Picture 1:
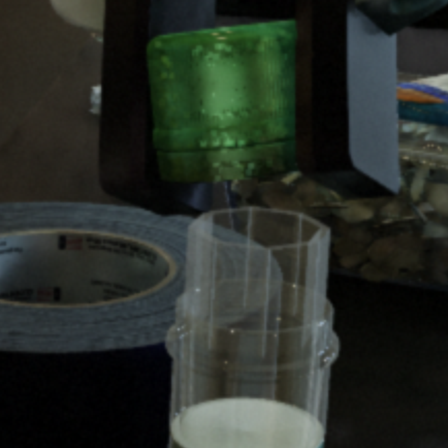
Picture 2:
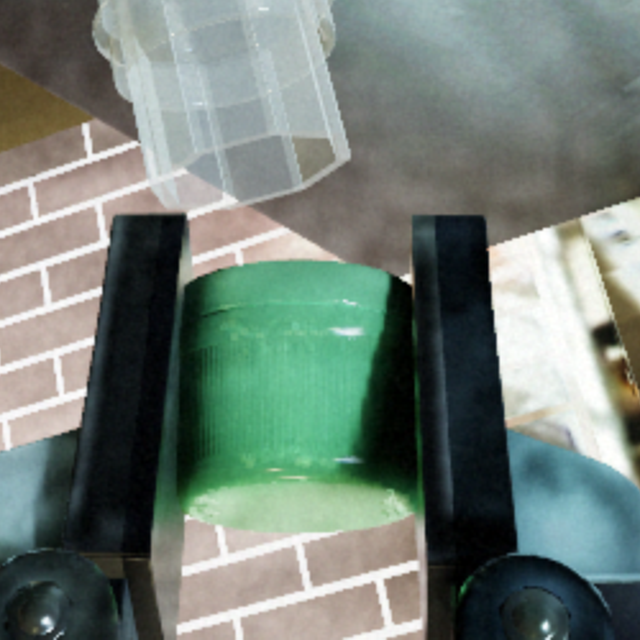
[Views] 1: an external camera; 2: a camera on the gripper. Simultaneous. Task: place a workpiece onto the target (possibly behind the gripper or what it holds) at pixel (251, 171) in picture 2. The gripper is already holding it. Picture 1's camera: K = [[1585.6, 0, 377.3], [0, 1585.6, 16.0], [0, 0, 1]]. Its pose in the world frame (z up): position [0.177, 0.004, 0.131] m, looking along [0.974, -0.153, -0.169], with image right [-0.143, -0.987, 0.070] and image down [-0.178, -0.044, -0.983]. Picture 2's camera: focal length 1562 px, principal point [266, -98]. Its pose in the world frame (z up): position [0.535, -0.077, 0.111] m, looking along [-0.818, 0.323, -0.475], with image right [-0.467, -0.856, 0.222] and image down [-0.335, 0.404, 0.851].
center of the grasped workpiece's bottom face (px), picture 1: [250, 168]
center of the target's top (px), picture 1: [259, 227]
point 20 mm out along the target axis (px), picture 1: [267, 94]
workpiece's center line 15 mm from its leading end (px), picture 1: [238, 62]
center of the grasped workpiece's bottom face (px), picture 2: [297, 302]
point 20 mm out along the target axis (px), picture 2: [298, 372]
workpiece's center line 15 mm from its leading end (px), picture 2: [298, 456]
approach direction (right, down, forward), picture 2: [-0.22, -0.85, 0.48]
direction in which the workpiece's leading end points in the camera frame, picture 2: [0.00, -0.83, 0.55]
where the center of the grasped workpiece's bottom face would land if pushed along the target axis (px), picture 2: [272, 196]
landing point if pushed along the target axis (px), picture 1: [246, 246]
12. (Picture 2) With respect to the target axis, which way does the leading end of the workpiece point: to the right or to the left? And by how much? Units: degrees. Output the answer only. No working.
right, 13°
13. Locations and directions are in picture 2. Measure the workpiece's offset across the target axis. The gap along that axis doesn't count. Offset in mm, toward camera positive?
-9.2 mm
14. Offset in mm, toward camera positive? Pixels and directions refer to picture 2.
-9.2 mm
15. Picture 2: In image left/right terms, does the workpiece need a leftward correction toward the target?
Yes
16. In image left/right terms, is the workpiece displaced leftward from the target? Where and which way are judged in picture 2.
No
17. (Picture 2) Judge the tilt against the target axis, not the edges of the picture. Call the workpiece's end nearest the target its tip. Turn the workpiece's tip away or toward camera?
toward
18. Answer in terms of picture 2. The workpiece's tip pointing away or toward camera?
away
